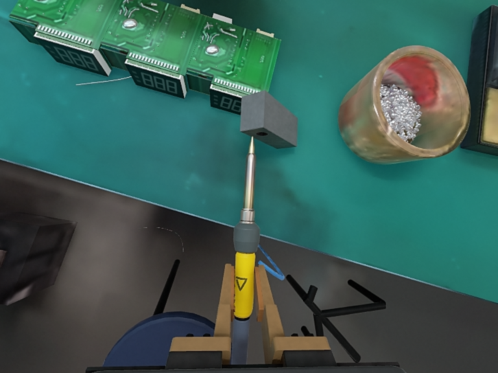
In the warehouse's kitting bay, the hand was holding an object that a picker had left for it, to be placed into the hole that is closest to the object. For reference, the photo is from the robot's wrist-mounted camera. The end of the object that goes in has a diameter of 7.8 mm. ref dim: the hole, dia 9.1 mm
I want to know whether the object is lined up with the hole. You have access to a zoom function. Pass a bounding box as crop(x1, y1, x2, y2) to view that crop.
crop(210, 100, 310, 200)
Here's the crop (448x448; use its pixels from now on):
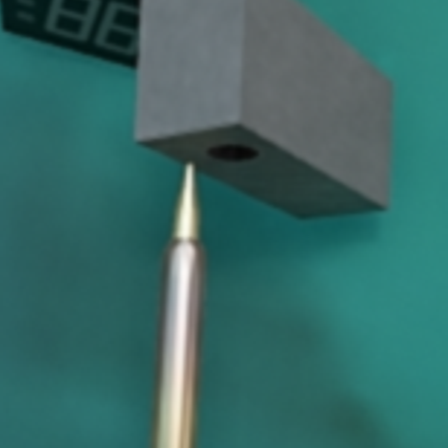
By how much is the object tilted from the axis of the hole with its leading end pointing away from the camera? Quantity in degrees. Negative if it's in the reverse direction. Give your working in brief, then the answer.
If it were straight, the object would be seen about 73° from end-on
It's seen about 73° from end-on
Its tail end leans 73 - 73 = 0°
Final answer: 0
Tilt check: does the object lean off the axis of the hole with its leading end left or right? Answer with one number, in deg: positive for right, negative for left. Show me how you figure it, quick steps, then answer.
Leading end at (190, 162)
30 mm back along its center line: (180, 334)
If it were straight, that would be at (182, 334)
The difference has a component of 2.4 px left
At about 5.88 px/mm, that's 2.4 / 5.88 = 0.4 mm
Its tail end leans asin(0.4 / 30) = 1° that way, so its leading end points right
Final answer: 1
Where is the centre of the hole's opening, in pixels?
(232, 153)
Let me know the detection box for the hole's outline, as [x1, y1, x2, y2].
[206, 144, 258, 161]
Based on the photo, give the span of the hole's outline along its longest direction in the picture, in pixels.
53 px
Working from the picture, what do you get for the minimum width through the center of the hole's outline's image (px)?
16 px
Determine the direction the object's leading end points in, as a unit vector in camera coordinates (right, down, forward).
[0.06, -1.00, 0.07]
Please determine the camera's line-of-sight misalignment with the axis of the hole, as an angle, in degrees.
73 deg
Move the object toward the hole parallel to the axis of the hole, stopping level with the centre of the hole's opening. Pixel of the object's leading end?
(190, 152)
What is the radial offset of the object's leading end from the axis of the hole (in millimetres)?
7.2 mm
